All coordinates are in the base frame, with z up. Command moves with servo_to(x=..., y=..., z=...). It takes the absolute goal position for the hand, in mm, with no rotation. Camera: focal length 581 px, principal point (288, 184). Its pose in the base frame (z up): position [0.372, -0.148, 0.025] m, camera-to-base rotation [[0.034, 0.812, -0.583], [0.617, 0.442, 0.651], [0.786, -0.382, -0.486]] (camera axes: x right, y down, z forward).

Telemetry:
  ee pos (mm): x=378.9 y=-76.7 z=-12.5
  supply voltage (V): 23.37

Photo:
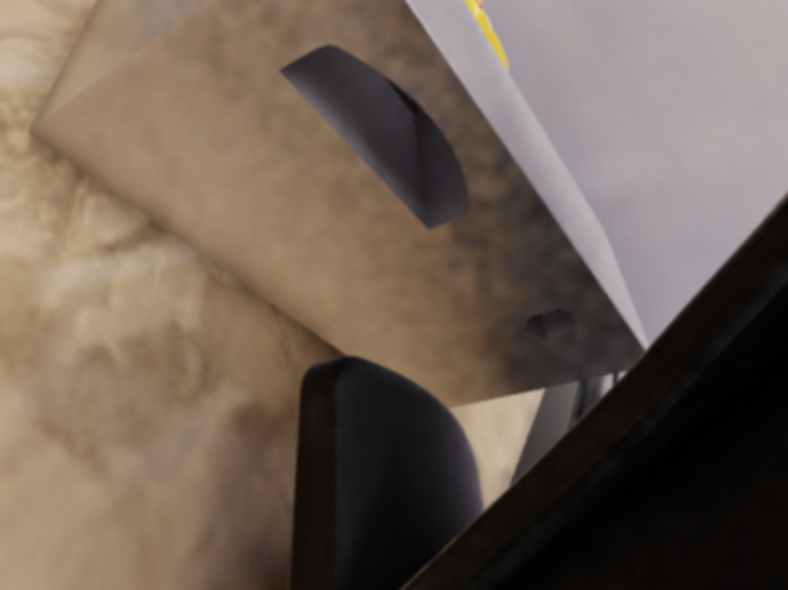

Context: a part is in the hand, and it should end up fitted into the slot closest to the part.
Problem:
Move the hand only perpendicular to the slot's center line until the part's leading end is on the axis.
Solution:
servo_to(x=376.6, y=-92.8, z=-1.8)
